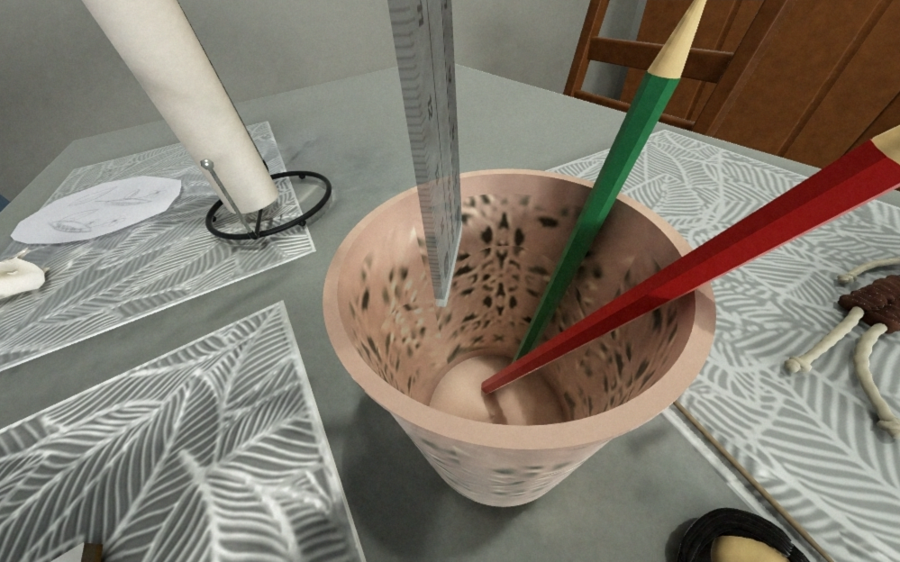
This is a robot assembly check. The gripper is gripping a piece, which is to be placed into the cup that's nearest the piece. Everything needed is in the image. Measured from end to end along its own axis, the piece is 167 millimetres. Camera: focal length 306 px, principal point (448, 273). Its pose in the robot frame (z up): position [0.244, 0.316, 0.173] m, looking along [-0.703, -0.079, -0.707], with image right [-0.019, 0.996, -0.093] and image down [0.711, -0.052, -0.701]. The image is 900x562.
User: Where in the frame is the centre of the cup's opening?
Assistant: (501, 252)
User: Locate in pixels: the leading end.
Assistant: (451, 265)
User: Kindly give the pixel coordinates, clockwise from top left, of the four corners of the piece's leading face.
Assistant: (455, 230), (462, 230), (445, 311), (437, 310)
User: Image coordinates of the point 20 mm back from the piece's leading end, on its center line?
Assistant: (445, 194)
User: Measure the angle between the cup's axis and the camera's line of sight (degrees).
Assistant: 48
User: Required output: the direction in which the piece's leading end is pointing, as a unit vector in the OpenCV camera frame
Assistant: [0.07, 0.70, 0.71]
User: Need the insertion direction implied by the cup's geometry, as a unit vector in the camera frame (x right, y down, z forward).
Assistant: [0.09, 0.70, 0.71]
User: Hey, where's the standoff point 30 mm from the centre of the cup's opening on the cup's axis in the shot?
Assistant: (505, 137)
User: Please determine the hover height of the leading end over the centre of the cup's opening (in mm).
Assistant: 1.7
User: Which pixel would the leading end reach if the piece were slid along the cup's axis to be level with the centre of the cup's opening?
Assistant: (451, 270)
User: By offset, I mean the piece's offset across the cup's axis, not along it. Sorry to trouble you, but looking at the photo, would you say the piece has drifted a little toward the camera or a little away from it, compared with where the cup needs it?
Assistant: toward
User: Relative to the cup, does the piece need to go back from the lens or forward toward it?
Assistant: Back from the lens, 5.8 mm.
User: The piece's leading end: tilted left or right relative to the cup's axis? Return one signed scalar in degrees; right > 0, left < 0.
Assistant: -1
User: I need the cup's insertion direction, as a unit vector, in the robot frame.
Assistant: [0.00, 0.00, -1.00]
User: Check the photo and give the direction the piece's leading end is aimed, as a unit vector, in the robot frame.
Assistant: [0.00, -0.02, -1.00]
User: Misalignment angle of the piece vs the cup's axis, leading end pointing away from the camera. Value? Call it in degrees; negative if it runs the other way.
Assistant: 0
